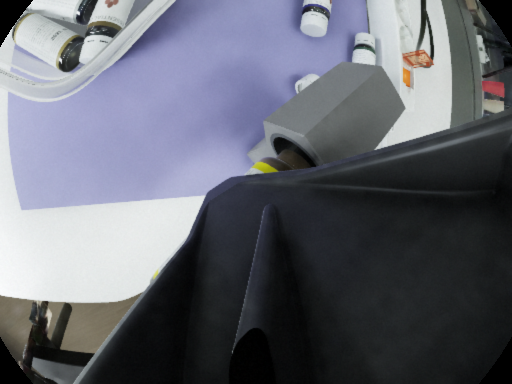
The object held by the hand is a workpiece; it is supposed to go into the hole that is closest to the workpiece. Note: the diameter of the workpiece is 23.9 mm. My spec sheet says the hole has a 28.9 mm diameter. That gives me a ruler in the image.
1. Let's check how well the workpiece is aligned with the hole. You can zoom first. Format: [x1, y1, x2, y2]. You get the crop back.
[270, 110, 390, 230]
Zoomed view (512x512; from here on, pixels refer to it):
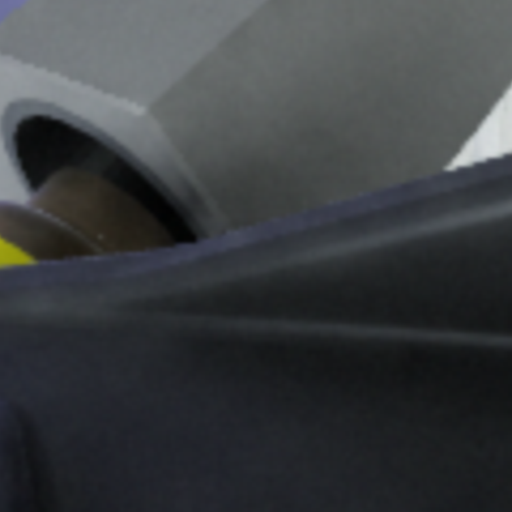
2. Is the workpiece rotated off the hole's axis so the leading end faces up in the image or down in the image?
Up
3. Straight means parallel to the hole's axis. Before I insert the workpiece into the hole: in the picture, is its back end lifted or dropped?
Dropped
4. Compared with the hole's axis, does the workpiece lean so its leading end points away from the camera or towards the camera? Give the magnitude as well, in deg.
Away, 4 degrees
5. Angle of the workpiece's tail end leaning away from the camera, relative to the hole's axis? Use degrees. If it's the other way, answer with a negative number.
-4
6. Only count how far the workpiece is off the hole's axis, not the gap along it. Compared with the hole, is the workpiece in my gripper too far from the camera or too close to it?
It's too close to the camera.
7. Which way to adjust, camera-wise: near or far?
Far.
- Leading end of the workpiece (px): [118, 234]
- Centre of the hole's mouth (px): [118, 232]
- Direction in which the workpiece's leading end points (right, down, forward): [0.67, -0.72, 0.17]
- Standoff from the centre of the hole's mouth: 2.4 mm
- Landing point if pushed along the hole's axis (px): [136, 217]
